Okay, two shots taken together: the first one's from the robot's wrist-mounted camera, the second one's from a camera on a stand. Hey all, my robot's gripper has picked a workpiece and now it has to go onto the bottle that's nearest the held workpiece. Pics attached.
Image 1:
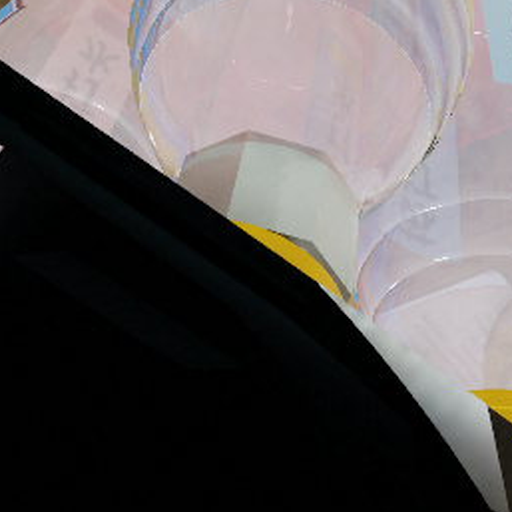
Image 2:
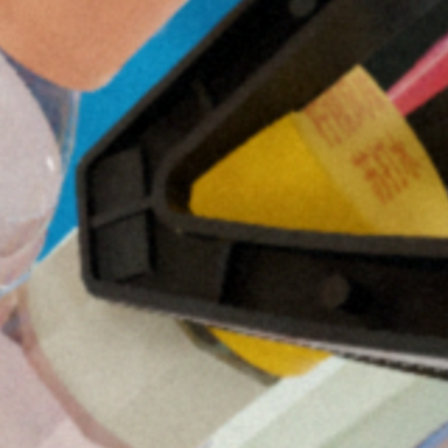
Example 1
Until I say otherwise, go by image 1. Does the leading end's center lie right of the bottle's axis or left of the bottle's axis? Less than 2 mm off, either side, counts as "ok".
left
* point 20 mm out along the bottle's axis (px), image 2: x=355, y=156
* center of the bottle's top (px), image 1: x=246, y=293
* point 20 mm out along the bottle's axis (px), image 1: x=215, y=435
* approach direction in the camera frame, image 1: [0.19, -0.73, 0.66]
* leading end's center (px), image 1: x=220, y=315
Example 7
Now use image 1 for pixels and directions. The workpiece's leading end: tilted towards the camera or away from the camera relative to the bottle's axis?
away
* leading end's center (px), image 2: x=219, y=241
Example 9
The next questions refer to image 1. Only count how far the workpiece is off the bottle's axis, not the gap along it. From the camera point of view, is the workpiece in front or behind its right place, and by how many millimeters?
Behind, 2.4 mm
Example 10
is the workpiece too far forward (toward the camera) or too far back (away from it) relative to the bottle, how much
too far back, 2.4 mm
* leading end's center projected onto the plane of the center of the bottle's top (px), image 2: x=203, y=255
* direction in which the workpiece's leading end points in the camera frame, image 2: [-0.70, 0.56, 0.44]
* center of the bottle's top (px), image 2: x=211, y=280
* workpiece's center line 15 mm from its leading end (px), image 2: x=336, y=160
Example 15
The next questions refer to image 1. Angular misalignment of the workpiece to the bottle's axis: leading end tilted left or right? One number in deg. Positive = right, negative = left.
+1.4
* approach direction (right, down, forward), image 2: [-0.63, 0.63, 0.45]
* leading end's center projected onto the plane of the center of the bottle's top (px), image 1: x=223, y=300
